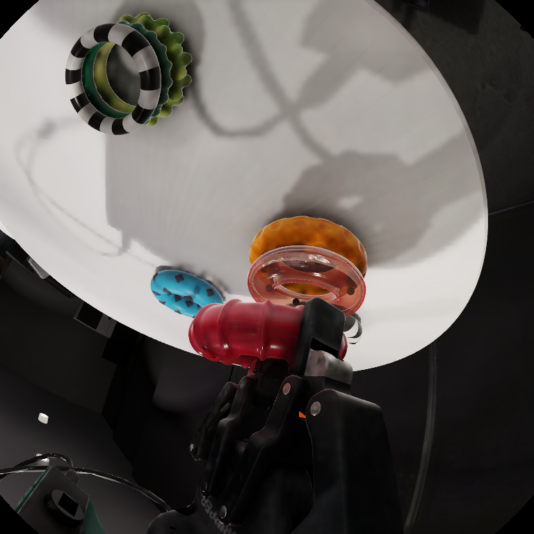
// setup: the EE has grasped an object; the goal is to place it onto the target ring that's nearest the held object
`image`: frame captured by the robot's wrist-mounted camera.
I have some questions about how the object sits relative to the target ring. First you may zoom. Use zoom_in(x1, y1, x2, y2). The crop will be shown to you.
zoom_in(110, 140, 420, 450)
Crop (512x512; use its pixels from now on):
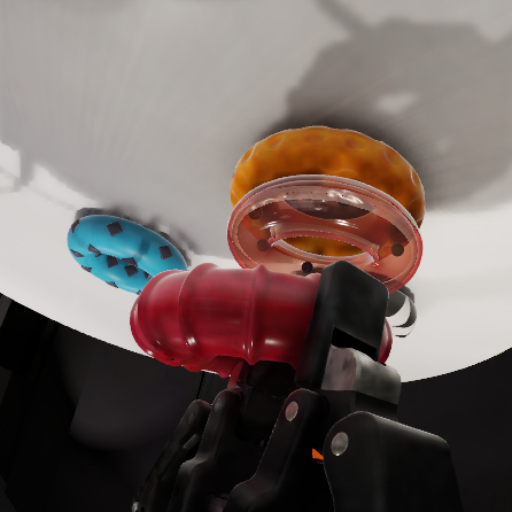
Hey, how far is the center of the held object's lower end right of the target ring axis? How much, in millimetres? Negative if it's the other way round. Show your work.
Leading end at (264, 297), target ring at (319, 271)
Gap along the axis ≈ 16.6 mm
Pushed straight on, it lands at (272, 260)
Its miss has a component of 47.9 px left
Scale that way ≈ 2.46 px/mm
Offset = 47.9 / 2.46 = 19.5 mm
Answer: -19.5
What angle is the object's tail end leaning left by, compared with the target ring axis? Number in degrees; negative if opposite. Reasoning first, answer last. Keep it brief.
Leading end at (264, 297)
20 mm back along its center line: (258, 348)
If it were straight, that would be at (252, 347)
The difference has a component of 5.5 px right
At about 2.71 px/mm, that's 5.5 / 2.71 = 2.0 mm
Its tail end leans asin(2.0 / 20) = 6° that way, so its leading end points left
Answer: -6
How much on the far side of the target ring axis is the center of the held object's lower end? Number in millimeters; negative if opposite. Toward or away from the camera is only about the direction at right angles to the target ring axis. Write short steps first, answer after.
Leading end at (264, 297), target ring at (319, 271)
Gap along the axis ≈ 16.6 mm
Pushed straight on, it lands at (272, 260)
Its miss has a component of 2.9 px toward the camera
Scale that way ≈ 1.07 px/mm
Offset = 2.9 / 1.07 = 2.7 mm
Answer: -2.7
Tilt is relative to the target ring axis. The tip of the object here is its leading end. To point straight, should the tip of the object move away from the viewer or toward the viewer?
away
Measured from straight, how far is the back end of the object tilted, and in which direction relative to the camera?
4°, away from the camera
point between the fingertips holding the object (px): (324, 286)
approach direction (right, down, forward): [0.21, -0.82, 0.53]
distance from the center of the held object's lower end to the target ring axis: 19.6 mm
